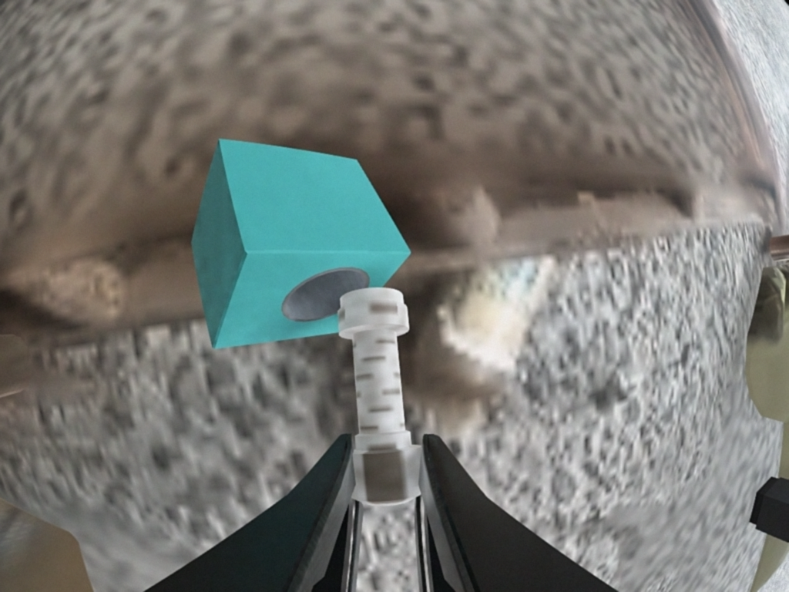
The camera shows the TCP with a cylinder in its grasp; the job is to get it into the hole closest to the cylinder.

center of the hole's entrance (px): (326, 296)
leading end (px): (371, 296)
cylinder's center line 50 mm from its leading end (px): (387, 485)
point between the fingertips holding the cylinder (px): (386, 454)
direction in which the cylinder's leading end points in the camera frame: [-0.09, -0.95, 0.31]
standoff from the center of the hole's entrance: 5.0 mm
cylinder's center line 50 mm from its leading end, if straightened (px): (456, 468)

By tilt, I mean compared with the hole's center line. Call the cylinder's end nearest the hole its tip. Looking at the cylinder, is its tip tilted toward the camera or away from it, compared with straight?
toward

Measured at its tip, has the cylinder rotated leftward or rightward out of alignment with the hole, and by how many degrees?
Rightward, 20.2°

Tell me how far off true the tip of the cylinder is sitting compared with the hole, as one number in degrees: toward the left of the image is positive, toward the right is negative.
-20.2°

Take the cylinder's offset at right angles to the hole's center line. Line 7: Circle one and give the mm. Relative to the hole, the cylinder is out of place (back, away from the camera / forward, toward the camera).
Back, away from the camera, 1.2 mm

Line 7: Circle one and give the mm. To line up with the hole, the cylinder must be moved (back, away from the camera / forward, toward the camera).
Forward, toward the camera, 1.2 mm

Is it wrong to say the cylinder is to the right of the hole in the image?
No

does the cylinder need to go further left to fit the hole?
yes
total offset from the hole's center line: 11.2 mm
